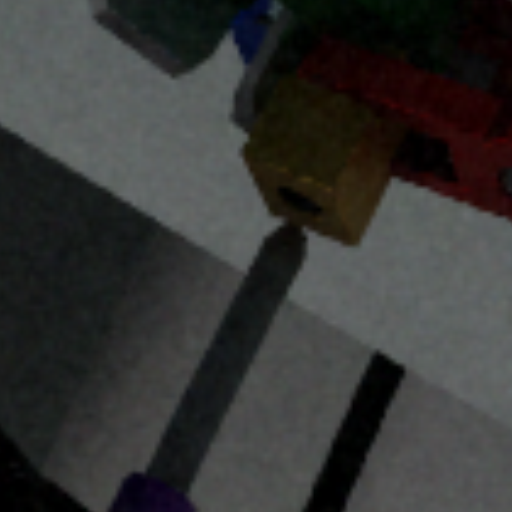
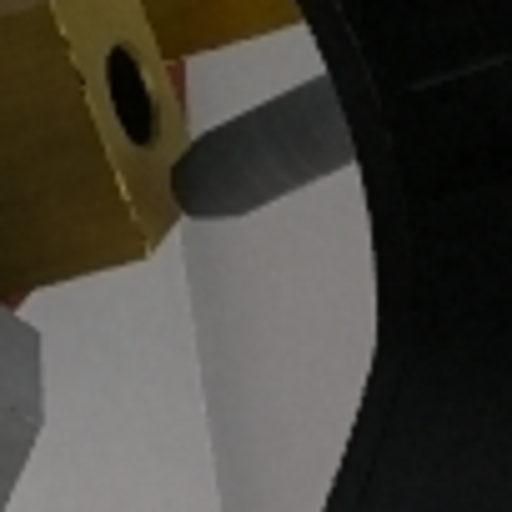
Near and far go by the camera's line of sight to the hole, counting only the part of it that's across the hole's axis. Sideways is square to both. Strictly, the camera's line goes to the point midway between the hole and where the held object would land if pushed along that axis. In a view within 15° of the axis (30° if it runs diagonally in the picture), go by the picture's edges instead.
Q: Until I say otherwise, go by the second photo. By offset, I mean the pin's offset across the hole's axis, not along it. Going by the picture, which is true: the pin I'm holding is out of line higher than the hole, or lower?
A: lower

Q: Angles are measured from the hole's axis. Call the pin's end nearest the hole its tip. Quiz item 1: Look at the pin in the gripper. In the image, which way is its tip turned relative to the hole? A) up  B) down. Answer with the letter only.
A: B
